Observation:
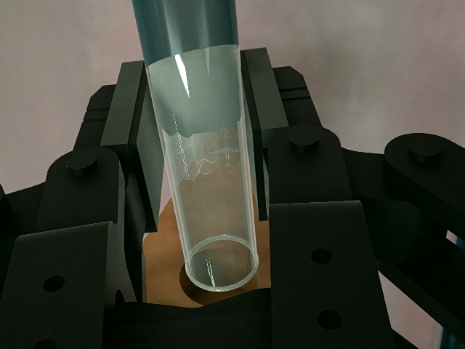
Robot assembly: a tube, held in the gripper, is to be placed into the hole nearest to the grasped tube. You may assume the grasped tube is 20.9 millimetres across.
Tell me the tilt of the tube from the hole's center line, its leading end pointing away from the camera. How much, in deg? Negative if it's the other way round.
2
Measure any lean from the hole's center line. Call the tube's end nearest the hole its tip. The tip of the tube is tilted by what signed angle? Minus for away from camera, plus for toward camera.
-2°
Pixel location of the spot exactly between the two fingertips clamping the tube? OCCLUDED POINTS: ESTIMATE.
[200, 105]
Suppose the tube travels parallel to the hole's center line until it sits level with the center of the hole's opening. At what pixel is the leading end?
[221, 280]
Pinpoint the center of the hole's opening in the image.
[219, 276]
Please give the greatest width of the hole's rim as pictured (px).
81 px
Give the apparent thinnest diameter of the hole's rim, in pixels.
60 px
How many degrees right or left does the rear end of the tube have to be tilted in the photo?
6° right.
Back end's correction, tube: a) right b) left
a
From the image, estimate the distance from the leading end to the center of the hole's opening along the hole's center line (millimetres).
7 mm
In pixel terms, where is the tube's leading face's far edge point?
[222, 238]
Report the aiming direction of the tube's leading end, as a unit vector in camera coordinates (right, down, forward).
[0.09, 0.79, 0.61]
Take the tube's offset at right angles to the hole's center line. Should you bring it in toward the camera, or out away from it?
Out away from it
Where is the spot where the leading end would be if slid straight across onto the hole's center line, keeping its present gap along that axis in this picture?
[220, 259]
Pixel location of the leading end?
[222, 264]
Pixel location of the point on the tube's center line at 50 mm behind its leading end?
[200, 113]
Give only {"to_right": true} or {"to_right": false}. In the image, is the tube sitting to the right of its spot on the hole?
{"to_right": true}
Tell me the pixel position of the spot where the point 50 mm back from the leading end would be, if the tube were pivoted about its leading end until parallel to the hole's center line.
[224, 109]
